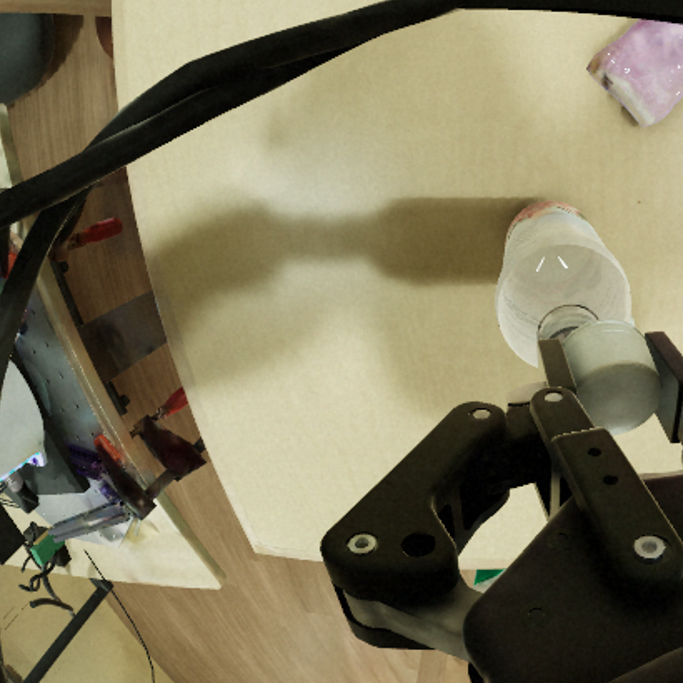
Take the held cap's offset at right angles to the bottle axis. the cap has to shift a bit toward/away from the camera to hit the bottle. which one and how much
away, 2 mm
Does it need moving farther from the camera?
Yes.
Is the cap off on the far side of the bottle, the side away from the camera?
No
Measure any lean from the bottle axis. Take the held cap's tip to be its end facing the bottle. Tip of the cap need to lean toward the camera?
No
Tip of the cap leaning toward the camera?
Yes
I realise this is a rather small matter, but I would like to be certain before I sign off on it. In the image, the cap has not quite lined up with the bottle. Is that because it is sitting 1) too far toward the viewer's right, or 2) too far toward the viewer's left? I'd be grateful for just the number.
1
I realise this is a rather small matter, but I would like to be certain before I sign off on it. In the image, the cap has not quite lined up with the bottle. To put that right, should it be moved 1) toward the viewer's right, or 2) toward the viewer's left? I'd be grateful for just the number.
2
